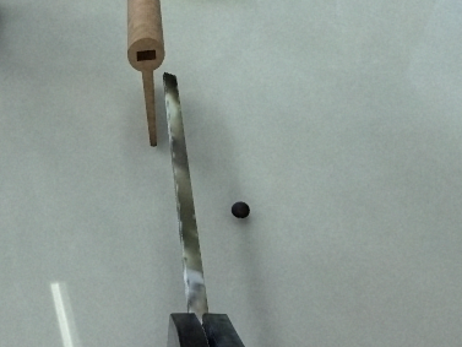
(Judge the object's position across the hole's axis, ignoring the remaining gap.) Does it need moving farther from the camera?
No.
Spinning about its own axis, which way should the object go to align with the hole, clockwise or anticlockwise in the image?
It should go anticlockwise.
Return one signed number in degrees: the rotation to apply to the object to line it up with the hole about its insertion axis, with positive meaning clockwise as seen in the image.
-26
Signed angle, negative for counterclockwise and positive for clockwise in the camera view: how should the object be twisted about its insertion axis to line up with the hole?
-26°
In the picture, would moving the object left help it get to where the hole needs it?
Yes
